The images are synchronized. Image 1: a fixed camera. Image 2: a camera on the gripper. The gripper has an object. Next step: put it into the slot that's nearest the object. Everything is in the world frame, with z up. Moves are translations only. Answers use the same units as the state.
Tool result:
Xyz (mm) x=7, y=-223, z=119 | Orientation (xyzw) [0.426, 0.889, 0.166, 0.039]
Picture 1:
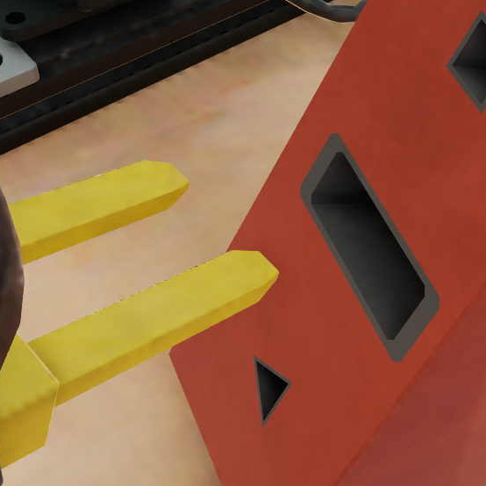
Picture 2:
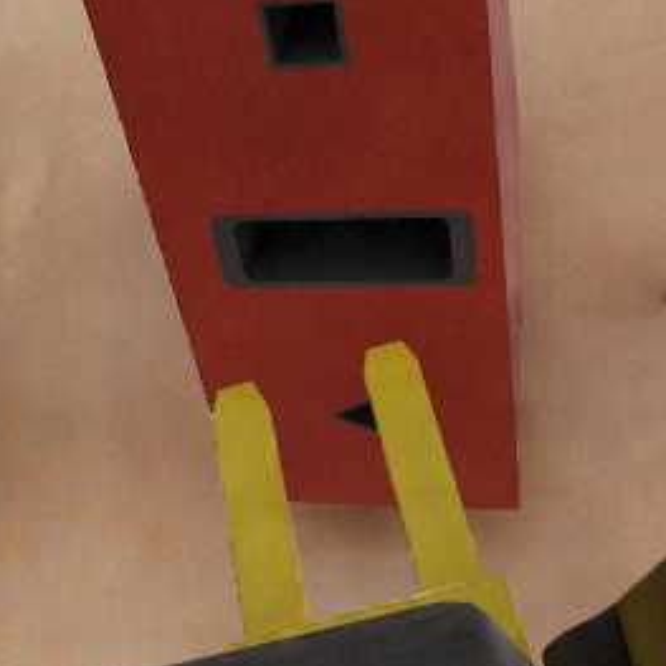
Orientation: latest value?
[0.426, 0.889, 0.166, 0.039]
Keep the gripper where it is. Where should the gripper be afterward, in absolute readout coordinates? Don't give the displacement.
x=7, y=-223, z=119
